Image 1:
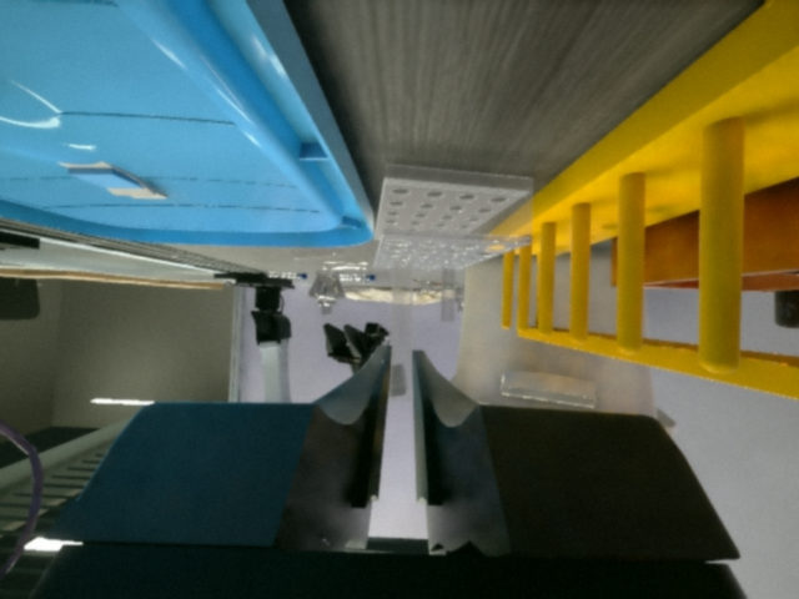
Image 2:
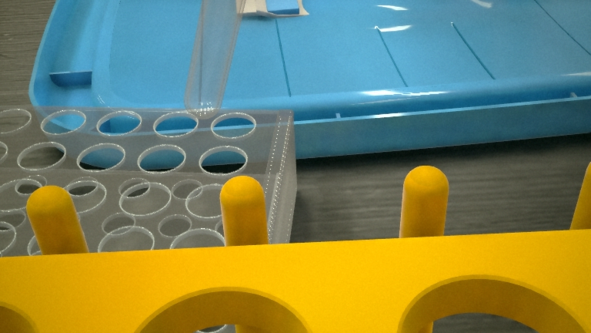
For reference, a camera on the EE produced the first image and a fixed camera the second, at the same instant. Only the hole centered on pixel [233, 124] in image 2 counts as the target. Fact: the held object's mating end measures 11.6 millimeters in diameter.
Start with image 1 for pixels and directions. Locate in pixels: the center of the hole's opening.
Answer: (398, 242)
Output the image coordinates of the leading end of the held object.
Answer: (403, 257)
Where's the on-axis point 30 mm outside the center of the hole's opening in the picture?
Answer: (396, 298)
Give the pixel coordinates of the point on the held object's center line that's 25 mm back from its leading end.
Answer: (402, 298)
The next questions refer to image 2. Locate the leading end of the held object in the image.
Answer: (199, 115)
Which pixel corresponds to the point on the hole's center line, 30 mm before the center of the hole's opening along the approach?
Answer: (223, 39)
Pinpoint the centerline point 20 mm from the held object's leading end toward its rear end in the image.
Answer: (211, 60)
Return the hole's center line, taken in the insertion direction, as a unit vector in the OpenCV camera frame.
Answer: [0.04, 0.79, 0.61]
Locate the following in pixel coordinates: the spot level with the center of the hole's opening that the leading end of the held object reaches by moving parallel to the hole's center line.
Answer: (202, 131)
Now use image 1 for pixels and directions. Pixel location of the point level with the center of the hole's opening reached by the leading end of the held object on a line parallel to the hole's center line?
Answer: (403, 246)
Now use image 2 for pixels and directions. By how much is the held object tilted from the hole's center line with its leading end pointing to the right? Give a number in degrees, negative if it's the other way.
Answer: -17
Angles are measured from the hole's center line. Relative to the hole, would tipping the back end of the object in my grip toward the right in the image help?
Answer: No
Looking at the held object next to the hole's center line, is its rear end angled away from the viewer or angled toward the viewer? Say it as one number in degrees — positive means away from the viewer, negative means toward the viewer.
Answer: -3
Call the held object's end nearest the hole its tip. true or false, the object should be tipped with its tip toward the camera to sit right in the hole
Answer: true
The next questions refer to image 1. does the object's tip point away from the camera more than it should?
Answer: yes
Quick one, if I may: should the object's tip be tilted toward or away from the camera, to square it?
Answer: Toward
